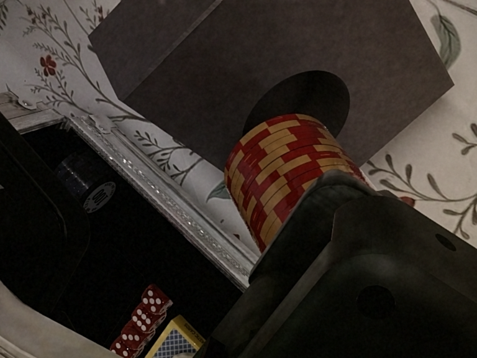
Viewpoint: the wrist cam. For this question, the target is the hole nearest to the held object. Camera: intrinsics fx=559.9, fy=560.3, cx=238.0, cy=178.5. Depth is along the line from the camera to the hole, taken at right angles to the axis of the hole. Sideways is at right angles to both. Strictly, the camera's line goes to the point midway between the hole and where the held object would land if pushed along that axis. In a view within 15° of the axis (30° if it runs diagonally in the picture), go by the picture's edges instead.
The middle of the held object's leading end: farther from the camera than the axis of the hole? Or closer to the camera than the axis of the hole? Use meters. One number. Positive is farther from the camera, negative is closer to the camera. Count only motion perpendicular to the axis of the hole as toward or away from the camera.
-0.0093
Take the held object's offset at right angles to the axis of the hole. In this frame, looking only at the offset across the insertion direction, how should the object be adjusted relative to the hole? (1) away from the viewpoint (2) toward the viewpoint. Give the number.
1
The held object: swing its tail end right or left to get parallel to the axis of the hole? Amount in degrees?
right, 1°
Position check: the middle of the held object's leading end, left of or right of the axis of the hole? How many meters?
left, 0.0137 m
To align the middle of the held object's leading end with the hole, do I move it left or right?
right
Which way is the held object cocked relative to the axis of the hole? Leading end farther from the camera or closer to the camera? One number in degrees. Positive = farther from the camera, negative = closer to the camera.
4
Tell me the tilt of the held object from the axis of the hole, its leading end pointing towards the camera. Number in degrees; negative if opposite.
-4
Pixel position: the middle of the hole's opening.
(297, 123)
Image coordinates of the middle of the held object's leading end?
(278, 163)
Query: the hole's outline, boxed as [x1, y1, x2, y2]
[242, 70, 350, 171]
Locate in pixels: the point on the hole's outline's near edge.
(271, 88)
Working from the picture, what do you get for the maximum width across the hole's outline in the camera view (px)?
123 px
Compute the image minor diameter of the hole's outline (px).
81 px
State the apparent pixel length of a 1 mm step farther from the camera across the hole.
1.8
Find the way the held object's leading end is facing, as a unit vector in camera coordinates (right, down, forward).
[-0.35, -0.62, 0.70]
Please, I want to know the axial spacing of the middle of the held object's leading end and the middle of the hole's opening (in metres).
0.0171 m
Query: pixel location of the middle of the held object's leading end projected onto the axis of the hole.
(320, 152)
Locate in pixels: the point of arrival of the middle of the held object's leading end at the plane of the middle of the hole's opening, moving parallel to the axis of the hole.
(257, 133)
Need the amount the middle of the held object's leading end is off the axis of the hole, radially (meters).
0.0165 m
